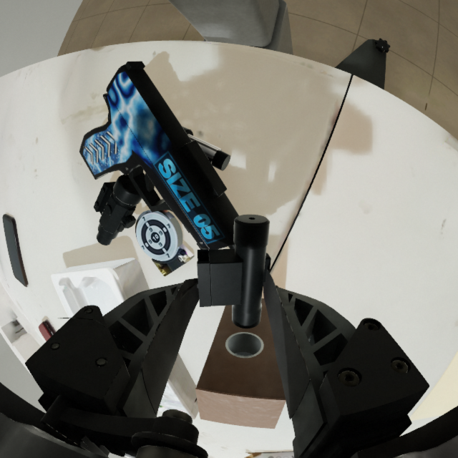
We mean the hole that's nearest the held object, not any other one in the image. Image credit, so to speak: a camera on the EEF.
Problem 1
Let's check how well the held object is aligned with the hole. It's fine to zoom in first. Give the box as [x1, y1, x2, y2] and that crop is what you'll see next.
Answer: [130, 210, 330, 410]
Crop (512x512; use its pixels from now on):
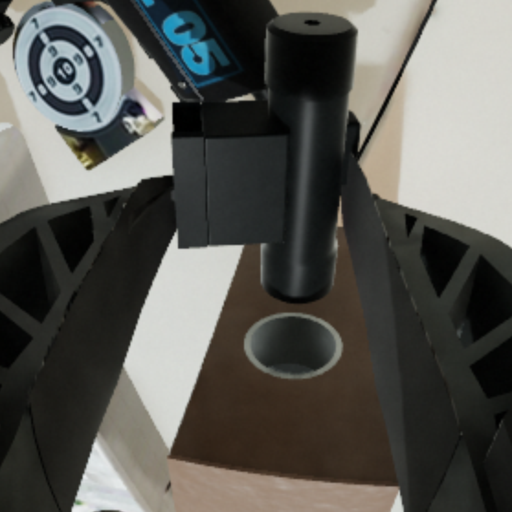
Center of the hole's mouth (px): (293, 343)
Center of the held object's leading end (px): (296, 281)
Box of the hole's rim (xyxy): [250, 316, 335, 374]
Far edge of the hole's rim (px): (295, 316)
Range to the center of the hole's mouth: 14.9 cm
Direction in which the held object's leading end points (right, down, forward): [-0.01, 0.94, 0.33]
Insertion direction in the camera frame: [-0.02, 0.96, 0.27]
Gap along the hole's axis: 17 mm
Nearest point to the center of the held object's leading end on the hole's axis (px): (297, 293)
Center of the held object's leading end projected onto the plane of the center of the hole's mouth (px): (292, 332)
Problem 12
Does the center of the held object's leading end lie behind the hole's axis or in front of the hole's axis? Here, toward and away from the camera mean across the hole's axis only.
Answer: Behind
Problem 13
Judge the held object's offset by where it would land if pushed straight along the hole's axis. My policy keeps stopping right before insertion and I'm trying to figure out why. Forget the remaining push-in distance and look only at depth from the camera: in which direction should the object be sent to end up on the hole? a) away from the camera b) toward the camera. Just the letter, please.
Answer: b
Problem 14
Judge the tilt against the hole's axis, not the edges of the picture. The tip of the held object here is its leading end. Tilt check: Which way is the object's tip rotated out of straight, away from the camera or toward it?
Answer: The tip is rotated 4° away from the camera.
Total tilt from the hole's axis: 4°
